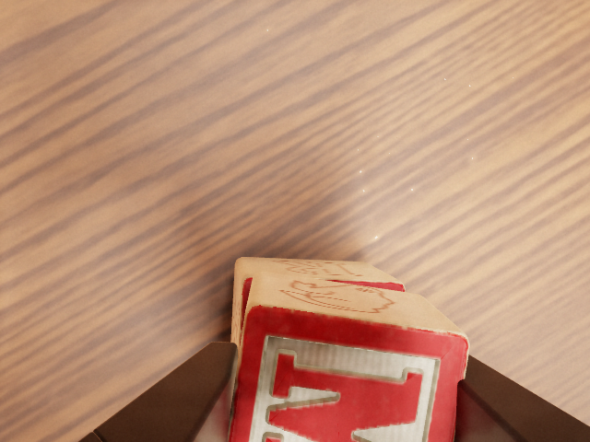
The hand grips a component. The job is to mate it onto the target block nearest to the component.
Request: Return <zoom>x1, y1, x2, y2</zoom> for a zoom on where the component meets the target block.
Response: <zoom>160, 92, 510, 442</zoom>
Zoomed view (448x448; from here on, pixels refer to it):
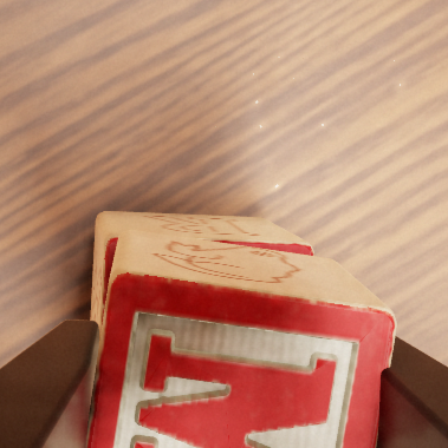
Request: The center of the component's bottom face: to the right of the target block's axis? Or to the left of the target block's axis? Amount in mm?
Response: Right, 0.2 mm
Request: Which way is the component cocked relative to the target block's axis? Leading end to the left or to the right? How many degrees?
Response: Right, 6°
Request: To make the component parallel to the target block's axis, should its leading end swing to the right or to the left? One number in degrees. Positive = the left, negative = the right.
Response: 6
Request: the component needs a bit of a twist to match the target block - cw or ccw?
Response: ccw
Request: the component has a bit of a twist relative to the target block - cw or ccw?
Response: cw
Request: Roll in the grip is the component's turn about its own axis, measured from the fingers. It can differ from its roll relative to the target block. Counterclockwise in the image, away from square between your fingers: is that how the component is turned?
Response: No
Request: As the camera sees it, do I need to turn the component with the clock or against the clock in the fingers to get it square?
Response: against
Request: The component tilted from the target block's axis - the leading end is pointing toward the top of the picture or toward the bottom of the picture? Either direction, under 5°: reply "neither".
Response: neither
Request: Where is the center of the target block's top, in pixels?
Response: [206, 344]
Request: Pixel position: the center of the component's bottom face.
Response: [213, 351]
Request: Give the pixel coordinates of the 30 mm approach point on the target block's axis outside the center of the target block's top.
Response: [251, 416]
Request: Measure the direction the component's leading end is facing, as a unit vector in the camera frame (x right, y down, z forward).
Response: [-0.03, -0.07, 1.00]
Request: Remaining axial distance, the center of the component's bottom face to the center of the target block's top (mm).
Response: 4.6 mm
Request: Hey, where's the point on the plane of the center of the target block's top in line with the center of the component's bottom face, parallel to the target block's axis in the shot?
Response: [207, 342]
